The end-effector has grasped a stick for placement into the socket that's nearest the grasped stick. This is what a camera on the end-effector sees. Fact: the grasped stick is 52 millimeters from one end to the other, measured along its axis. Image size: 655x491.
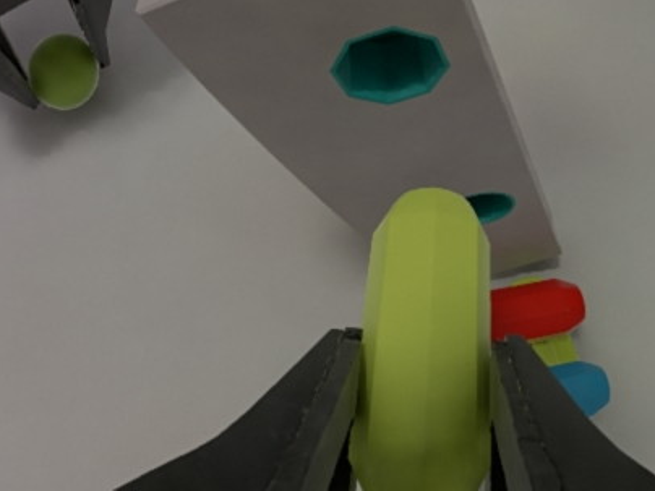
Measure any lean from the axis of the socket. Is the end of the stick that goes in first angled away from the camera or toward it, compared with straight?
away

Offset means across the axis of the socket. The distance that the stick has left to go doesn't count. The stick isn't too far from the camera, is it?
Yes, it is.

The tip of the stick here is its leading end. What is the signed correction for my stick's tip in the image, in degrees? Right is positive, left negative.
-11.1°

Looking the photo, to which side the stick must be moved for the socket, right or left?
Left

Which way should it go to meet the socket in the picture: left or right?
Left

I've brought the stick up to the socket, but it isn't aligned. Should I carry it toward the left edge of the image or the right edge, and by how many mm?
The left edge, 4.1 mm
